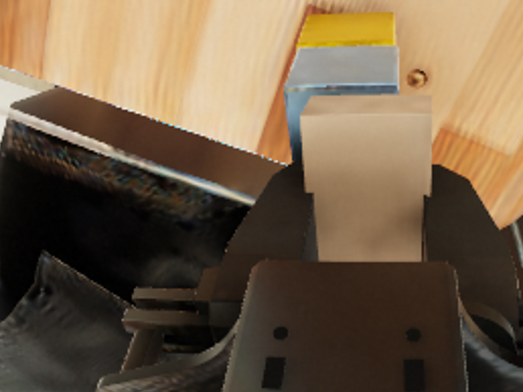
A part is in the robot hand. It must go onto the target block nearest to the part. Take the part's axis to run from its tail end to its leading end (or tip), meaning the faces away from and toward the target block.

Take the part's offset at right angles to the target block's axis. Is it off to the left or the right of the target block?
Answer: right
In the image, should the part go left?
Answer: Yes
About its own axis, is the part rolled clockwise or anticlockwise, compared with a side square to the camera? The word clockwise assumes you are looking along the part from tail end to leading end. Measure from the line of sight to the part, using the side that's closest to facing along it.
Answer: Anticlockwise
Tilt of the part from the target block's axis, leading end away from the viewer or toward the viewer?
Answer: Away
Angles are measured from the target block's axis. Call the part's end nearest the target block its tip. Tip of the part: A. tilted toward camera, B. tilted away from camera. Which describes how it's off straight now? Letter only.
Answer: B
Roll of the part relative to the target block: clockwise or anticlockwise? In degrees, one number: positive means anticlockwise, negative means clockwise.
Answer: -1
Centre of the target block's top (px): [347, 187]
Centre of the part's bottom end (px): [373, 204]
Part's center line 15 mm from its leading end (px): [370, 234]
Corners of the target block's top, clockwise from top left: [280, 86], [399, 83], [401, 270], [305, 270]
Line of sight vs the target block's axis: 35°
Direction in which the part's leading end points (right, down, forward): [0.04, -0.50, 0.87]
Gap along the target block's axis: 7 mm
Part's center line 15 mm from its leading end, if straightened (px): [371, 241]
